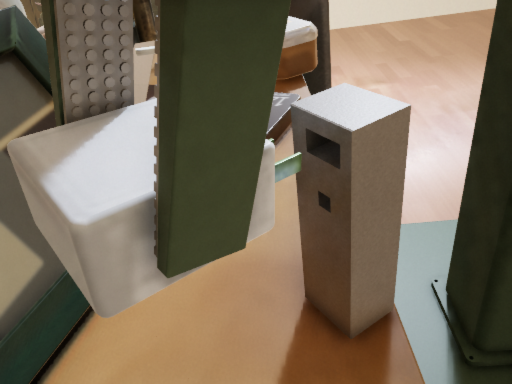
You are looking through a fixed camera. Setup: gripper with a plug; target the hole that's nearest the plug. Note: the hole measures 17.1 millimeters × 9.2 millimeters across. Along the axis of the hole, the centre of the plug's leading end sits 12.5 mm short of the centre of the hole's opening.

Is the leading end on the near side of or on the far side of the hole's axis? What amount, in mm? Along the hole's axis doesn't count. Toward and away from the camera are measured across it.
Far side, 1.6 mm

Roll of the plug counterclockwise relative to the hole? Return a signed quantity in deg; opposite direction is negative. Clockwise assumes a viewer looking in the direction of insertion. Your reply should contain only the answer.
-3

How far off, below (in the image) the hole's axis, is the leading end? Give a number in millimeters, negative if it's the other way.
-3.1

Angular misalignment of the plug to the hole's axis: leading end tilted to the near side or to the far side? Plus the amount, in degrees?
Far side, 8°

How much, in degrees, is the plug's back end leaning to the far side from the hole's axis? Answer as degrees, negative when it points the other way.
-8

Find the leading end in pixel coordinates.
[286, 154]

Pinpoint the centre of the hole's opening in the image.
[322, 148]

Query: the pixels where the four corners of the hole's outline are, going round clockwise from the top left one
[305, 127], [340, 144], [340, 169], [306, 151]

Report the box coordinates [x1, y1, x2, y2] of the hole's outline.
[305, 127, 340, 169]

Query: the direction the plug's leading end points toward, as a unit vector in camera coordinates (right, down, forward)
[0.77, -0.37, 0.52]

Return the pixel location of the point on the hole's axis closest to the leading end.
[292, 161]

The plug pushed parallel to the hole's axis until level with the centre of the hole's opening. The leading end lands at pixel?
[316, 140]

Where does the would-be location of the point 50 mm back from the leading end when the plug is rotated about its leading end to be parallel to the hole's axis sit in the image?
[141, 218]

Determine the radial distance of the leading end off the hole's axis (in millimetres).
3.5 mm
